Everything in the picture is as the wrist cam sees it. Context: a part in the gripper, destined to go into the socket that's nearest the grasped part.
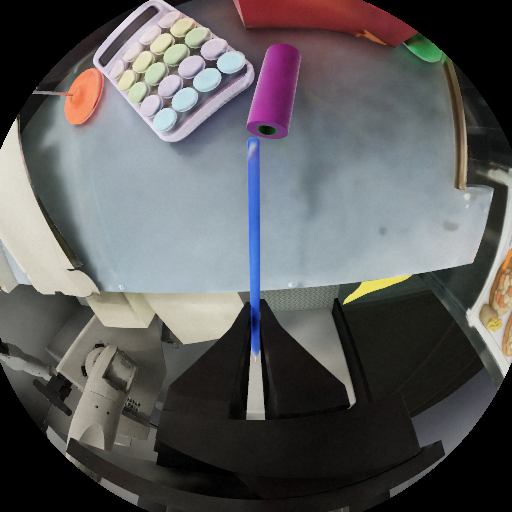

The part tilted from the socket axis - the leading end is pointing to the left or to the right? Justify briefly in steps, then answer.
Leading end at [253, 137]
50 mm back along its center line: [254, 238]
If it were straight, that would be at [233, 240]
The difference has a component of 20.7 px to the right
At about 2.08 px/mm, that's 20.7 / 2.08 = 10.0 mm
Its rear end leans asin(10.0 / 50) = 12° that way, so its leading end points to the left
=> left
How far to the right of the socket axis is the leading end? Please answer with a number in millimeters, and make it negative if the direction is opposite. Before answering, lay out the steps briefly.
Leading end at [253, 137], socket at [267, 130]
Gap along the axis ≈ 6.7 mm
Pushed straight in, it lands at [256, 125]
Its miss has a component of 11.8 px to the left
Scale that way ≈ 2.07 px/mm
Offset = 11.8 / 2.07 = 5.7 mm
=> -5.7
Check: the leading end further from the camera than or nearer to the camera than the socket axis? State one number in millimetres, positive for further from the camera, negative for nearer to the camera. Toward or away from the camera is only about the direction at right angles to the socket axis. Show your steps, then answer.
Leading end at [253, 137], socket at [267, 130]
Gap along the axis ≈ 6.7 mm
Pushed straight in, it lands at [256, 125]
Its miss has a component of 2.7 px nearer to the camera
Scale that way ≈ 0.85 px/mm
Offset = 2.7 / 0.85 = 3.2 mm
=> -3.2
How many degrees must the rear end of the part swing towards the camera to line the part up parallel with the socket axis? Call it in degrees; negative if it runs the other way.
8
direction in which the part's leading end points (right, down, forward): [-0.01, -0.94, -0.35]
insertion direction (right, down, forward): [0.18, -0.96, -0.21]
